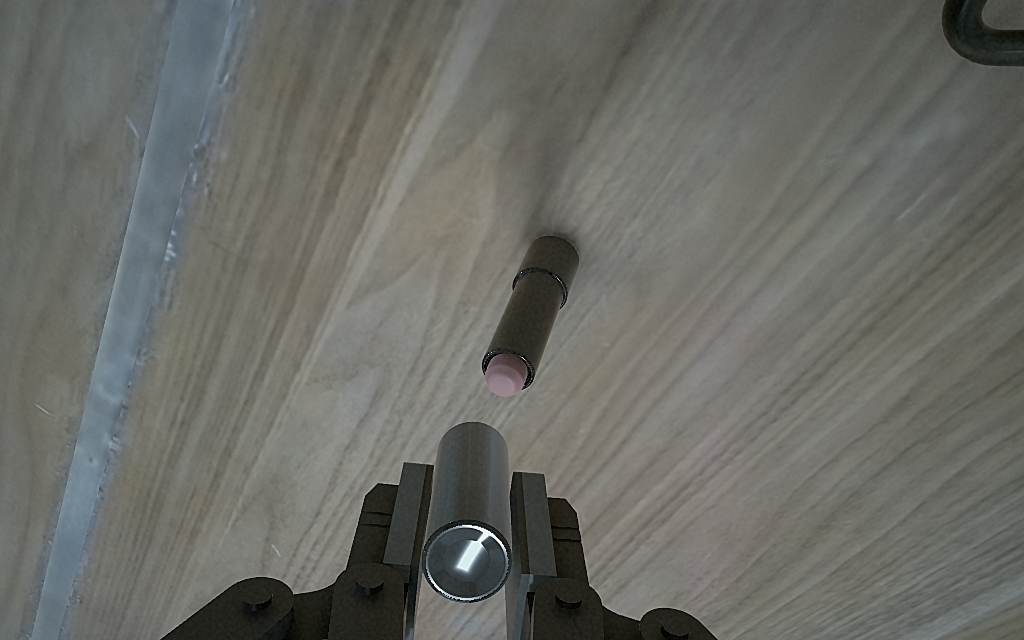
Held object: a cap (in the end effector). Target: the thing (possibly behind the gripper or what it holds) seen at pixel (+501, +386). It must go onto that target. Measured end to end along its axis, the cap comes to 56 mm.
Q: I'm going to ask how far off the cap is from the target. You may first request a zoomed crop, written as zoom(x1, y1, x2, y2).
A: zoom(350, 340, 590, 580)
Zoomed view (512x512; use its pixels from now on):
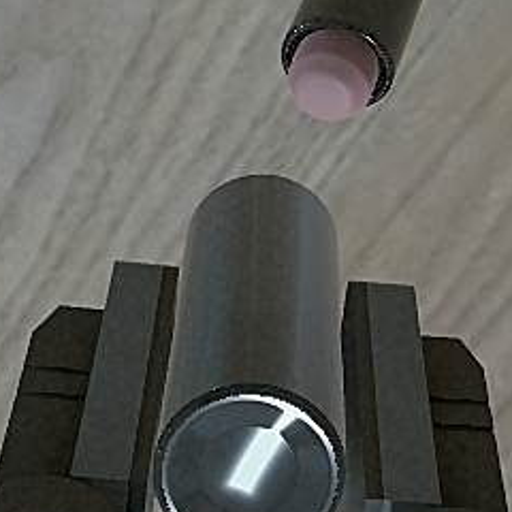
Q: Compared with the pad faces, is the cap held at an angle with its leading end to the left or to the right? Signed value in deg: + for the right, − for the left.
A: 1
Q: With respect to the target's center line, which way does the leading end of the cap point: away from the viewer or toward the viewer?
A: Away
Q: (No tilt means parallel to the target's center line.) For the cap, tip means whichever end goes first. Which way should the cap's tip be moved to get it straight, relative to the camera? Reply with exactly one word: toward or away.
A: toward
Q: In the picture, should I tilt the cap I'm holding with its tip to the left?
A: No
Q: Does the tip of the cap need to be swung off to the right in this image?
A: Yes.
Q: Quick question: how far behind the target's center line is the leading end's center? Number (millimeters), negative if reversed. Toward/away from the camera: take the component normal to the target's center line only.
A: 0.2
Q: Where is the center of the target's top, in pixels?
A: (323, 98)
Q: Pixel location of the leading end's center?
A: (261, 246)
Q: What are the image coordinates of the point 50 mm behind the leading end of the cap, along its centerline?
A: (251, 444)
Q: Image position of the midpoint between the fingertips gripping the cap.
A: (252, 386)
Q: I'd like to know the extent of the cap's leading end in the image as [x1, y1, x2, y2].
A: [185, 173, 338, 316]
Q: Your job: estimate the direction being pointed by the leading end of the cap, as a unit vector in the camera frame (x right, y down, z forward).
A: [-0.02, -0.23, 0.97]
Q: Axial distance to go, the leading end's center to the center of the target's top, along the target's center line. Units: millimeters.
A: 27.9 mm
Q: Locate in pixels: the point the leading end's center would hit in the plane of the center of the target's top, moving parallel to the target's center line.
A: (321, 98)
